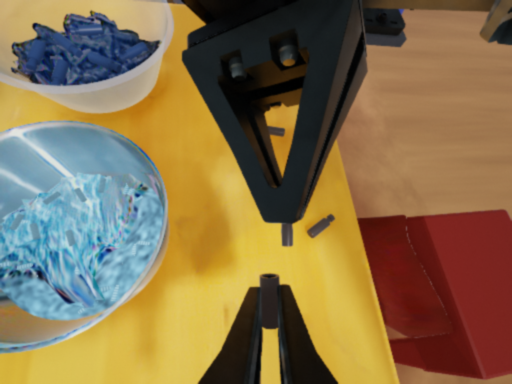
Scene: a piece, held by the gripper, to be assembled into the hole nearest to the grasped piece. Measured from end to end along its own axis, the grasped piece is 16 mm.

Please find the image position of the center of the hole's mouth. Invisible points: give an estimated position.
(269, 275)

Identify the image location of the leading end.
(287, 245)

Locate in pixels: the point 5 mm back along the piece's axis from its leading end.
(287, 234)

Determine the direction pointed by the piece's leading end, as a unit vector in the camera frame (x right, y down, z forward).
[0.02, 0.99, -0.11]

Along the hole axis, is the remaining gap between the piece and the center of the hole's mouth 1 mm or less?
No

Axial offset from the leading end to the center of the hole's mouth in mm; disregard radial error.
12.3 mm

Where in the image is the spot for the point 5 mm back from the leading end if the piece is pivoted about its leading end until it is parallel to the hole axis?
(287, 234)

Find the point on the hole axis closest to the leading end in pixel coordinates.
(268, 246)

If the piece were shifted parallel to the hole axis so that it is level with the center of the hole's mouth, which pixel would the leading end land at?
(288, 275)

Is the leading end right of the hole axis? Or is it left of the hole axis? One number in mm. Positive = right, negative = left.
8.1

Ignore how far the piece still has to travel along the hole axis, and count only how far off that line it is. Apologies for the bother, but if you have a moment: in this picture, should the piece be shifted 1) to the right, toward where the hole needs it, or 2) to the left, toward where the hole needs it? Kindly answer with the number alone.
2
